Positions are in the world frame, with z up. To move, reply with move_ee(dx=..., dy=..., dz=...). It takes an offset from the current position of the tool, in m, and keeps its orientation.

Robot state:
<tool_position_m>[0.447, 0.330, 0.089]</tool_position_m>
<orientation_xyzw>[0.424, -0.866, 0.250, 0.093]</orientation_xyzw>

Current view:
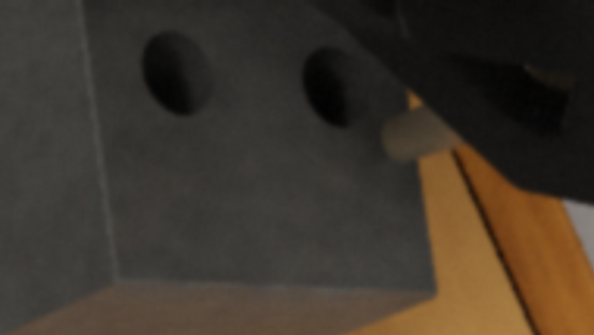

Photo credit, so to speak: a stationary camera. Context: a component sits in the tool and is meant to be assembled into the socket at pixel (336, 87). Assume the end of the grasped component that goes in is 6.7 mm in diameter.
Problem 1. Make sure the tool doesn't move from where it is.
move_ee(dx=0.000, dy=0.000, dz=0.000)
